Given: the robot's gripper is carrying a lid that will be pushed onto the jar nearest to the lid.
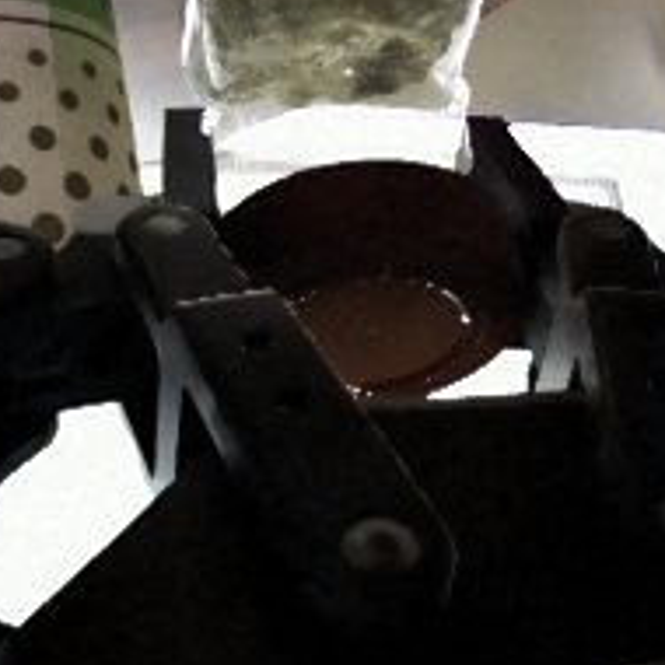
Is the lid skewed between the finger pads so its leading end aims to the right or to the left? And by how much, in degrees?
1° right
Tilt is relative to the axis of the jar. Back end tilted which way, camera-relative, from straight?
Toward the camera.
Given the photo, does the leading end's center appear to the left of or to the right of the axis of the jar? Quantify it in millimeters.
0.6 mm right
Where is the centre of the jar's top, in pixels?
(344, 182)
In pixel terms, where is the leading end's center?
(357, 261)
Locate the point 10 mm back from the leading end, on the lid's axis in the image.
(364, 320)
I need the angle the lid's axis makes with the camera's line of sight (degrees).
54
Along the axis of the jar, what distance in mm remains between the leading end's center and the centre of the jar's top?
12.0 mm
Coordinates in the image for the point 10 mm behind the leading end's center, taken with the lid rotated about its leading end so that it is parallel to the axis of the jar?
(364, 331)
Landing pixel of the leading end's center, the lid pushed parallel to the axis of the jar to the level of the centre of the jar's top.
(348, 180)
